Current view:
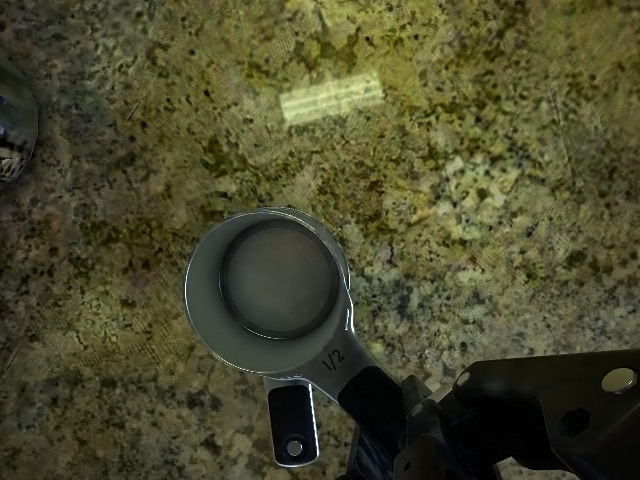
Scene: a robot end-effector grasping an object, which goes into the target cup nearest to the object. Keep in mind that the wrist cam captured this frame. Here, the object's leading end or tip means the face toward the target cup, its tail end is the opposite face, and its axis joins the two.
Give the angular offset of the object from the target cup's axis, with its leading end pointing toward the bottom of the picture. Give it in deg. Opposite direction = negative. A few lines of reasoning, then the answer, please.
Leading end at (279, 279)
30 mm back along its center line: (264, 291)
If it were straight, that would be at (270, 286)
The difference has a component of 5.0 px toward the bottom of the picture
At about 2.26 px/mm, that's 5.0 / 2.26 = 2.2 mm
Its tail end leans asin(2.2 / 30) = 4° that way, so its leading end points toward the top of the picture
Answer: -4

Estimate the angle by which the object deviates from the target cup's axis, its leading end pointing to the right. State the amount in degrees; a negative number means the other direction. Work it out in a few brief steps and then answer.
Leading end at (279, 279)
30 mm back along its center line: (264, 291)
If it were straight, that would be at (270, 286)
The difference has a component of 5.7 px to the left
At about 2.25 px/mm, that's 5.7 / 2.25 = 2.5 mm
Its tail end leans asin(2.5 / 30) = 5° that way, so its leading end points to the right
Answer: +5

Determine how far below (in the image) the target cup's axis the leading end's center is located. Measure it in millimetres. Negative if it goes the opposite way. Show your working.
Leading end at (279, 279), target cup at (274, 281)
Gap along the axis ≈ 15.1 mm
Pushed straight in, it lands at (282, 277)
Its miss has a component of 4.1 px toward the top of the picture
Scale that way ≈ 1.73 px/mm
Offset = 4.1 / 1.73 = 2.4 mm
Answer: -2.4

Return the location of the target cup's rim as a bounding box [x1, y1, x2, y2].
[203, 208, 346, 354]

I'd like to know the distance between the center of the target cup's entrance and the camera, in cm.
19.6 cm

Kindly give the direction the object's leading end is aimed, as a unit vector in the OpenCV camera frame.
[0.09, -0.06, 0.99]

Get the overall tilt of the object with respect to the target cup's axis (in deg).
6 degrees
